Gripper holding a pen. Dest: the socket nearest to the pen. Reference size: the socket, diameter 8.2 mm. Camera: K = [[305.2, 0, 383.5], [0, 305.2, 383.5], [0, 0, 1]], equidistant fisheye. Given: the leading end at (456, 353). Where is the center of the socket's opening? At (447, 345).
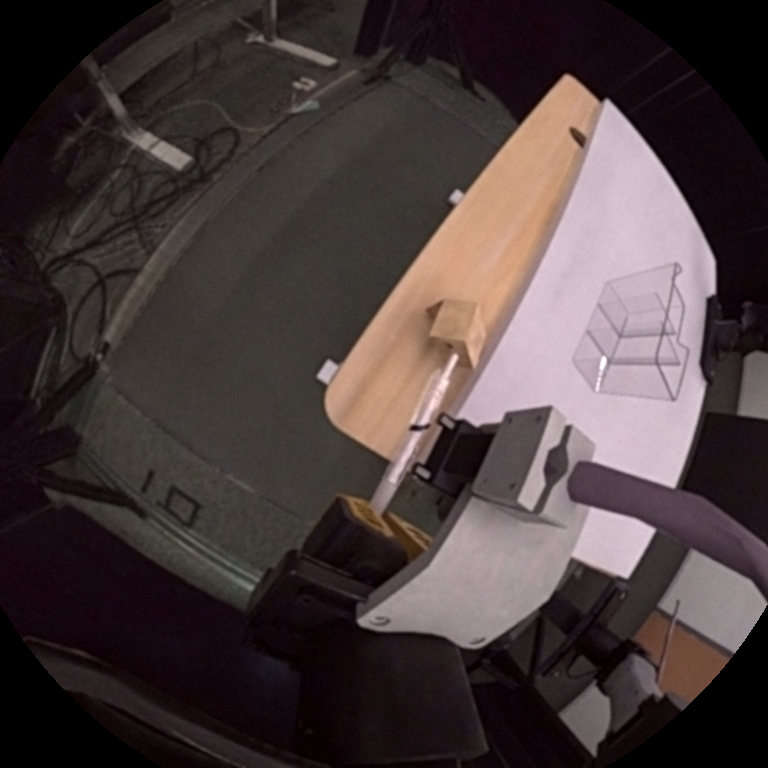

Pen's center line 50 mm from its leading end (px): (424, 417)
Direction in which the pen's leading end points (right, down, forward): [0.47, -0.84, 0.25]
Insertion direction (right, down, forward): [0.40, -0.87, 0.28]
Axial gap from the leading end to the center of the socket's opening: 2.8 mm
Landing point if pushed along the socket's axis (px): (457, 349)
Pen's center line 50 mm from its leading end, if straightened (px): (430, 420)

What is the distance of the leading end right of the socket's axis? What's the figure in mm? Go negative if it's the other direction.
7.6

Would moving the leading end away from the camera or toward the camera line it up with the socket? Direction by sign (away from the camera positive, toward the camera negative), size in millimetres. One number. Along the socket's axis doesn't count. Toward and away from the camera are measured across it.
-0.9

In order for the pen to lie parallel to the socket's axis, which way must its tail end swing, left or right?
Right

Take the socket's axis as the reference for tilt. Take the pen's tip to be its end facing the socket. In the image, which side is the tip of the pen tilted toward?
Right
